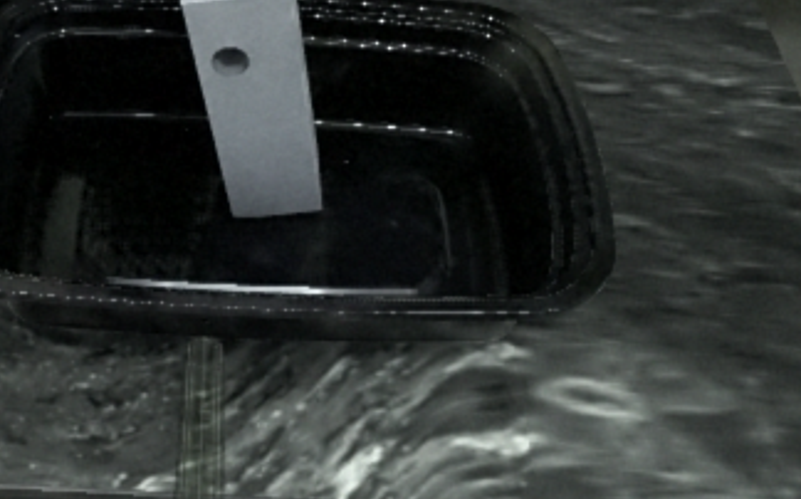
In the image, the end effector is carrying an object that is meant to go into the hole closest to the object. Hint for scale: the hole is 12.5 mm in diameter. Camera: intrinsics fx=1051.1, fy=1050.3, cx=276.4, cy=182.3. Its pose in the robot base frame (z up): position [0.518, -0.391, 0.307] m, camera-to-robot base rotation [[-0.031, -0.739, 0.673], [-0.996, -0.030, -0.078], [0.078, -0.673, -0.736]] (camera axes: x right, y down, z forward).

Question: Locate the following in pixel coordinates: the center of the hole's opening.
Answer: x=230, y=62

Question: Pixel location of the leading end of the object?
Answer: x=204, y=352

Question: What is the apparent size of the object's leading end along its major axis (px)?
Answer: 41 px

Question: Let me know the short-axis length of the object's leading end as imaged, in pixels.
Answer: 33 px

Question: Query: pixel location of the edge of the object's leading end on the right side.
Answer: x=225, y=352

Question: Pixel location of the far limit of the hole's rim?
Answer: x=229, y=76

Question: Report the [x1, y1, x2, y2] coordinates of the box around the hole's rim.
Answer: [210, 47, 249, 76]

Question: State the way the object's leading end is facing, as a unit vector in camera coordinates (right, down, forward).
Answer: [-0.04, -0.47, 0.88]

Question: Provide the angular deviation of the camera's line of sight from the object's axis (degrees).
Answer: 37 degrees

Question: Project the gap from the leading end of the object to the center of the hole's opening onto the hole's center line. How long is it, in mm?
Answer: 113.1 mm

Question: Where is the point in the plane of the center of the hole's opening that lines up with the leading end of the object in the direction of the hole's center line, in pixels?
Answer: x=209, y=56

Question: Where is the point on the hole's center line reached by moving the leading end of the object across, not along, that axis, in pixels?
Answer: x=230, y=357

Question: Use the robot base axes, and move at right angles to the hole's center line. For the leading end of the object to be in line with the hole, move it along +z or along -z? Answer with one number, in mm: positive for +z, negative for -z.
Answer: -2.1

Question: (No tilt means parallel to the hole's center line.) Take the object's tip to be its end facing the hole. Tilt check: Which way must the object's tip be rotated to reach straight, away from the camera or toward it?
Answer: The tip must be rotated 19° toward the camera.

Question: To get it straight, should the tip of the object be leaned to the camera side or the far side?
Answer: Lean it 19° to the camera side.

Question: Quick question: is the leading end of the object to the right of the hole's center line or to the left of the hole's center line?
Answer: Left

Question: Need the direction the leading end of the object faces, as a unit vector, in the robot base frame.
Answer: [0.94, -0.02, -0.33]

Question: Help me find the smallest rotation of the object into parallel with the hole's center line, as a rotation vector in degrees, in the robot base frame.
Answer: [0, -19, 1]

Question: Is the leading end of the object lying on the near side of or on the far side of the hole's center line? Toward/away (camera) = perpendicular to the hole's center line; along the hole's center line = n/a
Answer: Near side

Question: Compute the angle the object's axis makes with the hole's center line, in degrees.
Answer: 19 degrees

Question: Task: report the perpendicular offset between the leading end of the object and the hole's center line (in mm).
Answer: 6.9 mm
